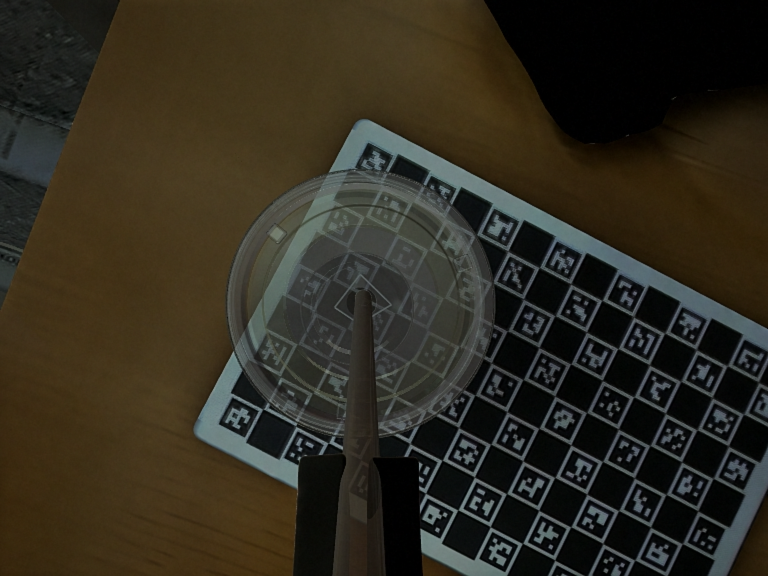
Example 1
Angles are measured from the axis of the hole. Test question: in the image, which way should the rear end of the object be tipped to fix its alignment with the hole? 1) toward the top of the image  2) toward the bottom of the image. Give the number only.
1
